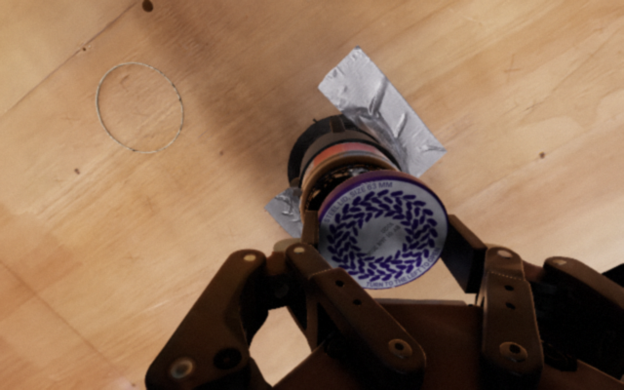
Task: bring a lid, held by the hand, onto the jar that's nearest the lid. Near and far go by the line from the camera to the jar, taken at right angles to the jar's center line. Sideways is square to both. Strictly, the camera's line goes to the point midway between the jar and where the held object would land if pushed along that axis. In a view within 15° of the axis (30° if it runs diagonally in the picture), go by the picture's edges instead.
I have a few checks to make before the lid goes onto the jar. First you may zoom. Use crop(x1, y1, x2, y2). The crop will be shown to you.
crop(240, 90, 520, 370)
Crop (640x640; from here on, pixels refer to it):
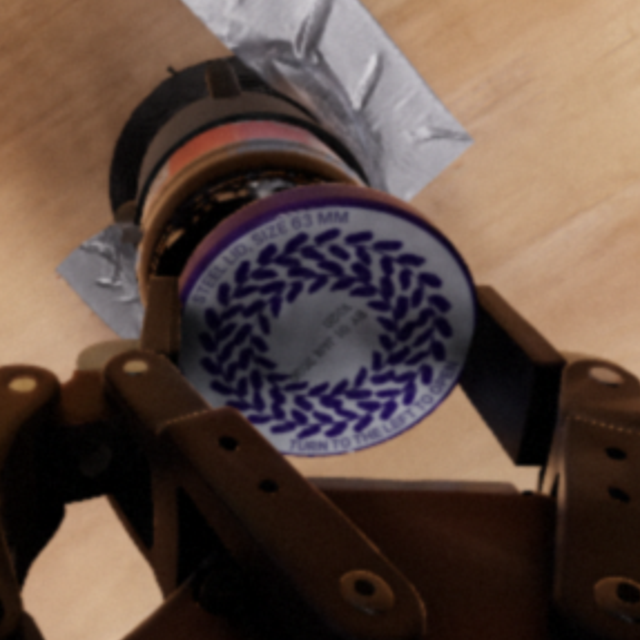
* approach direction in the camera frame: [0.03, -0.29, 0.96]
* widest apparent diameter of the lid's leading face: 295 px
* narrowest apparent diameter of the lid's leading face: 243 px
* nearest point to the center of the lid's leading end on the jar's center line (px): (280,319)
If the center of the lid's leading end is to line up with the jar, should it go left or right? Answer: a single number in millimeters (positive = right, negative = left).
-7.9
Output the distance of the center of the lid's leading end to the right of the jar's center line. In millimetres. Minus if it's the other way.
7.9
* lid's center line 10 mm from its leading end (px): (324,342)
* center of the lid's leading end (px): (316,317)
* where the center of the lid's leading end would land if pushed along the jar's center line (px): (312,308)
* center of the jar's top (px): (277,310)
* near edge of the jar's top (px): (232,196)
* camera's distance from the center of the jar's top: 17.0 cm
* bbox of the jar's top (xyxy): [151, 187, 404, 422]
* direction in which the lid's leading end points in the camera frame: [0.01, -0.44, 0.90]
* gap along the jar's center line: 5.3 mm
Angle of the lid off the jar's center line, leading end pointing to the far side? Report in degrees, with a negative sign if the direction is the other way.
-9.1
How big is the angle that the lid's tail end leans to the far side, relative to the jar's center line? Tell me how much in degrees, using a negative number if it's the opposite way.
9.1
